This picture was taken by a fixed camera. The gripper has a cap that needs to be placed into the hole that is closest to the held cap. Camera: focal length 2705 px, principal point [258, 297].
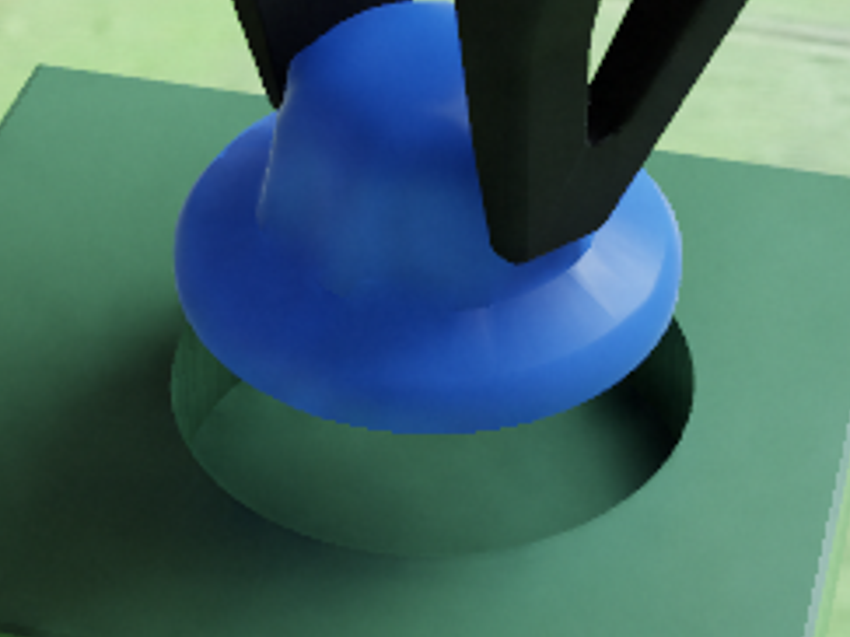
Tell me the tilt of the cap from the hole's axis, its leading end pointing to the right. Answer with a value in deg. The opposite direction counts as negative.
-1.9

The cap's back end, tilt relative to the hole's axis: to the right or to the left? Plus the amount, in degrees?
Right, 1.9 degrees

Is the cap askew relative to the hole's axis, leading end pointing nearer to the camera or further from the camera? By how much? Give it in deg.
Further, 1.5 degrees

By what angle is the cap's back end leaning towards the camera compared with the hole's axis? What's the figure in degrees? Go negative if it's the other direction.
+1.5

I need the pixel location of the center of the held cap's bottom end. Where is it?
[425, 260]

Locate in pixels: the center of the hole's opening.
[430, 372]

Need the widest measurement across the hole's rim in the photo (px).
522 px

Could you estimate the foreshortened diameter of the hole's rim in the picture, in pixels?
341 px

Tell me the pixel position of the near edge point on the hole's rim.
[433, 556]

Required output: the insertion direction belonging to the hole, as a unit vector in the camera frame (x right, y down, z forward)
[0.05, 0.77, 0.63]

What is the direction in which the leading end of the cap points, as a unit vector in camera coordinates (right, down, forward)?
[0.02, 0.76, 0.65]

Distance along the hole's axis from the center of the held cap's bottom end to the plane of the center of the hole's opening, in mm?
16.3 mm

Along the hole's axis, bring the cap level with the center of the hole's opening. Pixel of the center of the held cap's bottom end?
[427, 371]

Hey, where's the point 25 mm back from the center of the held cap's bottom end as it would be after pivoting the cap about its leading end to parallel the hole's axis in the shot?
[423, 74]

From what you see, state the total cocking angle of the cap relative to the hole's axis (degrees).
2.4 degrees
